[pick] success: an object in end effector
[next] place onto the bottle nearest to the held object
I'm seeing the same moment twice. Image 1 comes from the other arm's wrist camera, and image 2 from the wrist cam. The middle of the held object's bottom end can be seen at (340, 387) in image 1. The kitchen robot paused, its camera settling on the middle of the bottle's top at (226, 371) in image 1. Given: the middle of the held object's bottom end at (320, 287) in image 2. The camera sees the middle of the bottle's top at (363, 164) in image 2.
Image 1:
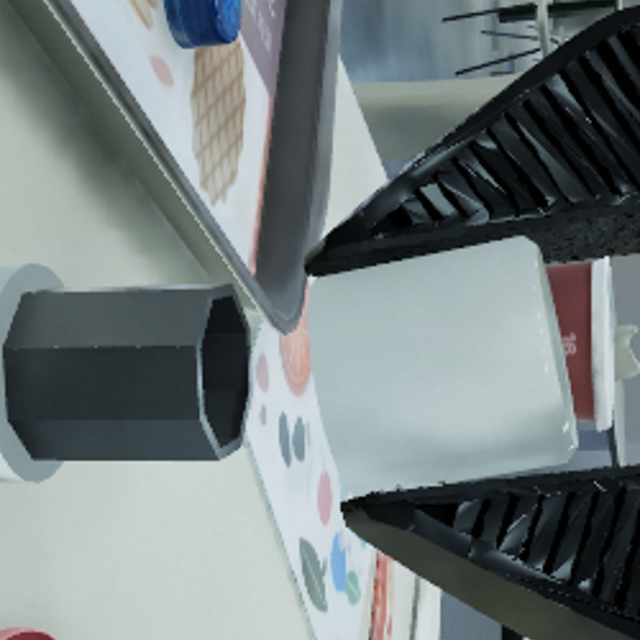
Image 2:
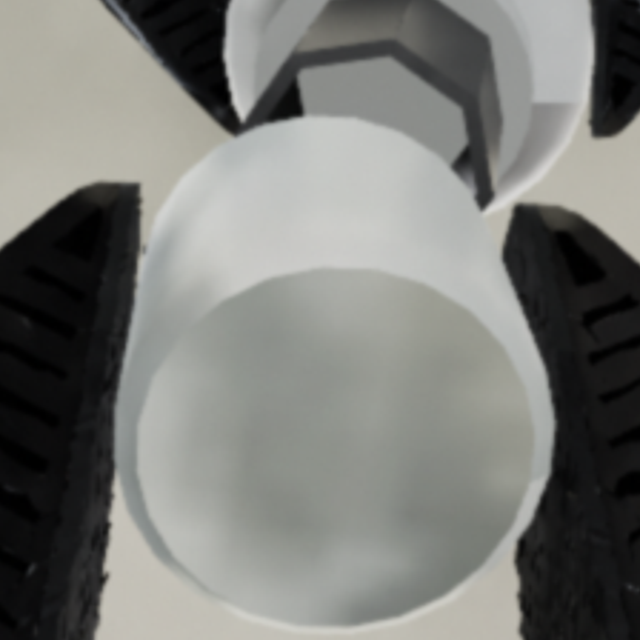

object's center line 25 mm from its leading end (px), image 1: (545, 348)
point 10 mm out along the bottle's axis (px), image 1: (307, 370)
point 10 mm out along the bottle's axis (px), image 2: (348, 202)
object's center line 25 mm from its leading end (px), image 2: (335, 442)
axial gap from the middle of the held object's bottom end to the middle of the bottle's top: 12 mm
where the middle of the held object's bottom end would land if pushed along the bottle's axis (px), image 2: (340, 233)
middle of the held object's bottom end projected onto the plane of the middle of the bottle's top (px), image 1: (241, 388)
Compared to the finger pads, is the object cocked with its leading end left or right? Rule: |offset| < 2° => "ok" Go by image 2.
ok
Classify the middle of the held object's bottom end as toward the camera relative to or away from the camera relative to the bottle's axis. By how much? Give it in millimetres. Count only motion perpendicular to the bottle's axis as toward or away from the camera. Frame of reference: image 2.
away, 6 mm
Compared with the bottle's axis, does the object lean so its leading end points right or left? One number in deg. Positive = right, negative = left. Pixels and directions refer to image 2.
-10
